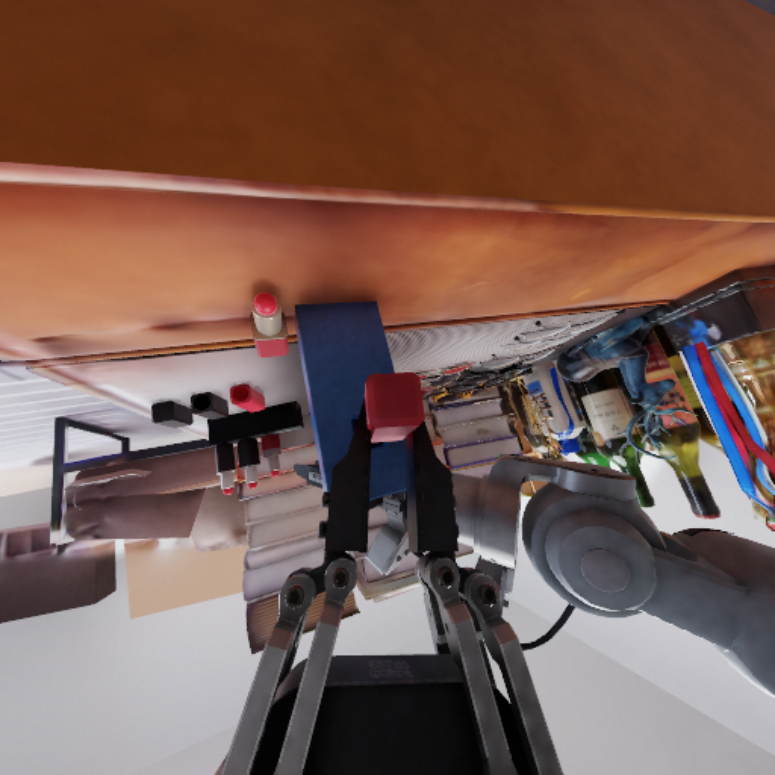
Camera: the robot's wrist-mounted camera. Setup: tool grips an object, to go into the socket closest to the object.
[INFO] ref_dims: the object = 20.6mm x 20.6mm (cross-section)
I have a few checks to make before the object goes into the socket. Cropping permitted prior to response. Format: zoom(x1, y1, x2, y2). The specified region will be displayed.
zoom(310, 370, 470, 530)
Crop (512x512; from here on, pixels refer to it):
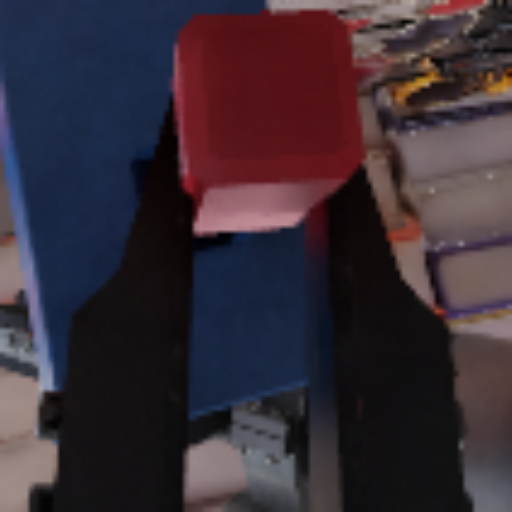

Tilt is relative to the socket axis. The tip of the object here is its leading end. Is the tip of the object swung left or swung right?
It's swung right.

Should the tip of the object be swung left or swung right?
It should be swung left.

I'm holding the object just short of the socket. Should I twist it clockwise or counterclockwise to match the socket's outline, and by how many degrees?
Counterclockwise, 8.9 degrees.

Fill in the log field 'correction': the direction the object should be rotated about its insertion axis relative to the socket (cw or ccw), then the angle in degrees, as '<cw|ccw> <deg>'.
ccw 8.9

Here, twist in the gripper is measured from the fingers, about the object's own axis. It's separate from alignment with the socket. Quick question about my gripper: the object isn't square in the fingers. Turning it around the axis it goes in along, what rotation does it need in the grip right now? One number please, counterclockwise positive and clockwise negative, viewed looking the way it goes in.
-6.6°

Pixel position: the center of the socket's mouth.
x=193, y=194

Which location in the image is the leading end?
x=236, y=166

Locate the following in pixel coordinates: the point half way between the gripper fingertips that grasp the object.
x=255, y=89

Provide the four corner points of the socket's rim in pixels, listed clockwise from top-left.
x=127, y=150, x=232, y=131, x=257, y=237, x=150, y=262

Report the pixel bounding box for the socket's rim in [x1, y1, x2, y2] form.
[127, 131, 257, 262]

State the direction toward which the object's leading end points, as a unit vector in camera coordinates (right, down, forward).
[-0.10, 0.30, 0.95]

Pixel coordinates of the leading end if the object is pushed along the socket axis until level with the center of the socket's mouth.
x=195, y=194

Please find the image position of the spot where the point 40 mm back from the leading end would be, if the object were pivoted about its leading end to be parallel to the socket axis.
x=326, y=105
